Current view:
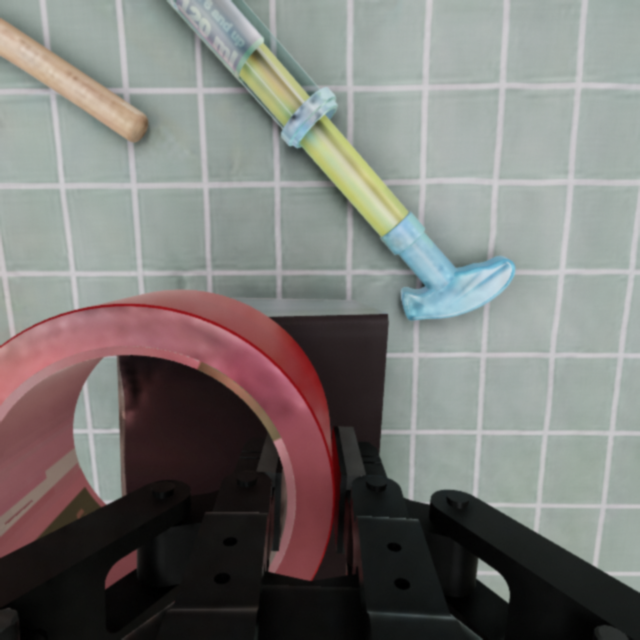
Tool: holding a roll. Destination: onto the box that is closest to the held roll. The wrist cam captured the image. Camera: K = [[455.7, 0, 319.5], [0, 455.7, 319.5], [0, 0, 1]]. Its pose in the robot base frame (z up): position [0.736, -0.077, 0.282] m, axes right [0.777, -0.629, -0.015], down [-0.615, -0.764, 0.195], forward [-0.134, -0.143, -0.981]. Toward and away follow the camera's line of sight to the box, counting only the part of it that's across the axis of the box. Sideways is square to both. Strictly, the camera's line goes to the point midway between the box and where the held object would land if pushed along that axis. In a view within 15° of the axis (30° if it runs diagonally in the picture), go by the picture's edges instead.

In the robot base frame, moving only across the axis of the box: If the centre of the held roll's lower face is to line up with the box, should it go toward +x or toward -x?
+x
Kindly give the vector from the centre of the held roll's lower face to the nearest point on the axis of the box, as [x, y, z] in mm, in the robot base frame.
[7.9, -24.8, 0.0]
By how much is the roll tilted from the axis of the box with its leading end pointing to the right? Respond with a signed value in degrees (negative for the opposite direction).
-1
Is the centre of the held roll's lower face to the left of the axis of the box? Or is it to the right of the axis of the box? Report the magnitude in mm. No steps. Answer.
left, 25.8 mm
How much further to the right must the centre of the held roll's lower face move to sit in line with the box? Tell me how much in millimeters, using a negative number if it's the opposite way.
25.8
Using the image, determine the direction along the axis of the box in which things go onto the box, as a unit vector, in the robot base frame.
[0.00, 0.00, -1.00]
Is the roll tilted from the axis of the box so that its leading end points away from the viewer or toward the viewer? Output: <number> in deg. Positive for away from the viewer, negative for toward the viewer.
3
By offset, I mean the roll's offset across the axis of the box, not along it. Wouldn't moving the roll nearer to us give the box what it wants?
No
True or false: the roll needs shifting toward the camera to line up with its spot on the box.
False
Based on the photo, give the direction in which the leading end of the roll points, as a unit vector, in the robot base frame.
[-0.06, 0.00, -1.00]
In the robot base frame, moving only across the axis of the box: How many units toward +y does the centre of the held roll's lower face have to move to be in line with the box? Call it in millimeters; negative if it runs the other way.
-24.8
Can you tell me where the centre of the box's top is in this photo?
(248, 465)
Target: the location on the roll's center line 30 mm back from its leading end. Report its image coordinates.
(158, 476)
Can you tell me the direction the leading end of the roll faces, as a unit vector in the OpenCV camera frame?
[-0.03, -0.16, 0.99]
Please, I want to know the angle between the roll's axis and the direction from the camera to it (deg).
27 degrees
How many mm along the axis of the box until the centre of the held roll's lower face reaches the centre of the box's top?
4.6 mm
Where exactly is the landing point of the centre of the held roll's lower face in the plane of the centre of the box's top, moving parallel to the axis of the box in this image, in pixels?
(188, 429)
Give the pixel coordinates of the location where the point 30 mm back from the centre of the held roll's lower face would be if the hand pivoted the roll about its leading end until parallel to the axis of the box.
(154, 480)
